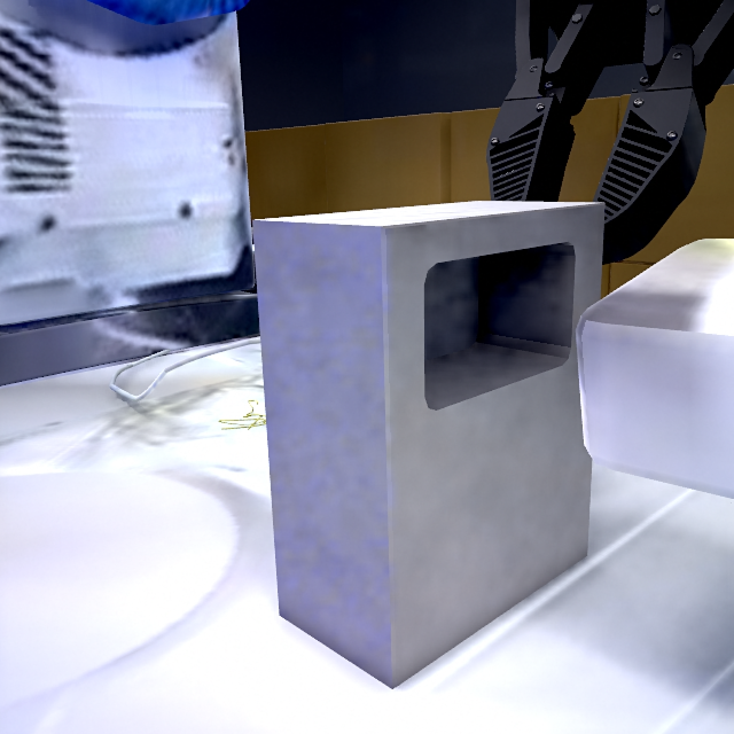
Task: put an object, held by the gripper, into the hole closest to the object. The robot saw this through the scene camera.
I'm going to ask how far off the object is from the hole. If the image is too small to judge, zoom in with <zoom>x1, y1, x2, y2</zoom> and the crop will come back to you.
<zoom>330, 180, 730, 580</zoom>
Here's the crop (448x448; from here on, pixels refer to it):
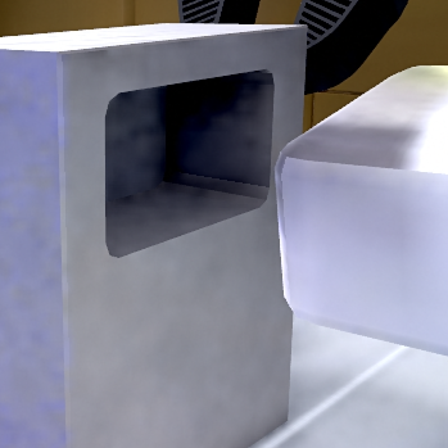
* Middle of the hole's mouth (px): (197, 156)
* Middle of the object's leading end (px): (340, 180)
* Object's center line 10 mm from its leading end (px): (392, 185)
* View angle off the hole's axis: 55 degrees
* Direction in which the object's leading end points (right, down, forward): [-0.71, -0.12, 0.69]
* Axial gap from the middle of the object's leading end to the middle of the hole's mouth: 33.4 mm
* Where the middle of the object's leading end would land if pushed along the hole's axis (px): (197, 158)
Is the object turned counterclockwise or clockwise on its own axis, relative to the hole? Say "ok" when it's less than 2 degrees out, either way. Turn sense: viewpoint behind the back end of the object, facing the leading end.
Counterclockwise
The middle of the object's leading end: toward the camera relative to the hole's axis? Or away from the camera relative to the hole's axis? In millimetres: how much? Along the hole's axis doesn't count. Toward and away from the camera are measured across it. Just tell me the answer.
Away, 0.1 mm
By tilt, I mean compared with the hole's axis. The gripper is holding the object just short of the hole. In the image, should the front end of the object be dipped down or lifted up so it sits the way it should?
up
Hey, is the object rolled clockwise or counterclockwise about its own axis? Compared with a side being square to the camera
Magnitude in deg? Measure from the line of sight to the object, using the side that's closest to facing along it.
Counterclockwise, 23 degrees
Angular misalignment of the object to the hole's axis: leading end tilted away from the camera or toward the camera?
Toward
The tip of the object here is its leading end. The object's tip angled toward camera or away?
toward
